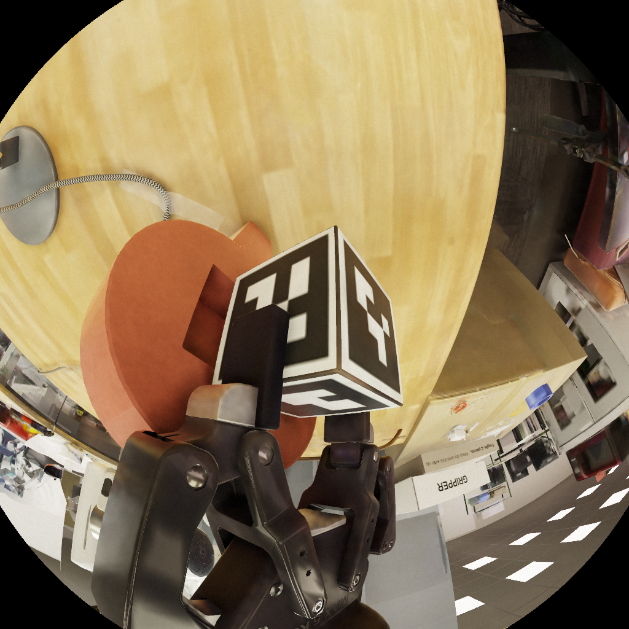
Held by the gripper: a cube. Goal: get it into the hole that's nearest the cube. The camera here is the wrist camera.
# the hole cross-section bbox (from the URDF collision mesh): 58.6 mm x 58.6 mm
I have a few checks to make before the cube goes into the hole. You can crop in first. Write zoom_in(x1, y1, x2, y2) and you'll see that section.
zoom_in(120, 210, 450, 540)
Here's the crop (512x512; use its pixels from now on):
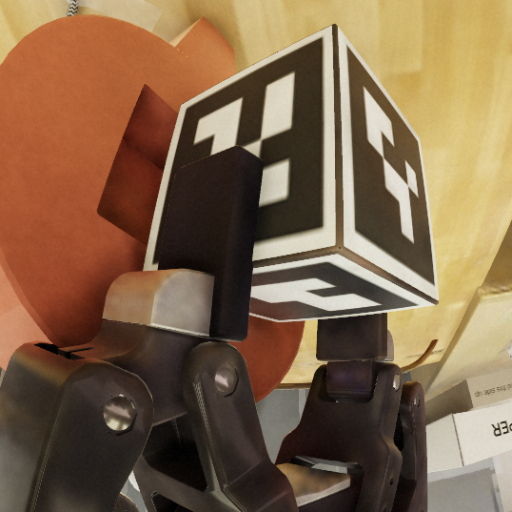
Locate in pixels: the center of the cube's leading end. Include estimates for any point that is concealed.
[228, 220]
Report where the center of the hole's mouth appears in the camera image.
[190, 189]
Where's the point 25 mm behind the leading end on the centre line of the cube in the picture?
[292, 202]
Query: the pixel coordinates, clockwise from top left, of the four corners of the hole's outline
[144, 82], [246, 175], [245, 302], [95, 212]
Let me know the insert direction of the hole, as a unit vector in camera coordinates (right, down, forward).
[-0.83, 0.45, 0.33]
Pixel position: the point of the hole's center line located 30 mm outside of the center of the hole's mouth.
[261, 147]
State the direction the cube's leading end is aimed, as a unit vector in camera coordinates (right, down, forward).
[-0.82, 0.28, 0.50]
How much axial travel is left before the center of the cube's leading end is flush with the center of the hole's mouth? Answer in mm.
8.2 mm
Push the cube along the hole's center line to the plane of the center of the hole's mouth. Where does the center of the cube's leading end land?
[210, 229]
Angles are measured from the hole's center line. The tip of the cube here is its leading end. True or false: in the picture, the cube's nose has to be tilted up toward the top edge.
False
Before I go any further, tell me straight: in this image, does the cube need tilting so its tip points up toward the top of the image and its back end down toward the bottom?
No
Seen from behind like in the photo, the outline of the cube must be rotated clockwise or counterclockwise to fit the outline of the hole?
clockwise
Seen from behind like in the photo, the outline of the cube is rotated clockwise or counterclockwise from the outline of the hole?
counterclockwise
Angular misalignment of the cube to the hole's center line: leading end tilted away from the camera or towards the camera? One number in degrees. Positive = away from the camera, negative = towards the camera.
11
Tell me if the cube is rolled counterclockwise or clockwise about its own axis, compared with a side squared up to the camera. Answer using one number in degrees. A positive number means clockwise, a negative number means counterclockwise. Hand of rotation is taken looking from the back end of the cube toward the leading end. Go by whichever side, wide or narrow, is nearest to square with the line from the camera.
32
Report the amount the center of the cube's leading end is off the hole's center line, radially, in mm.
14.7 mm
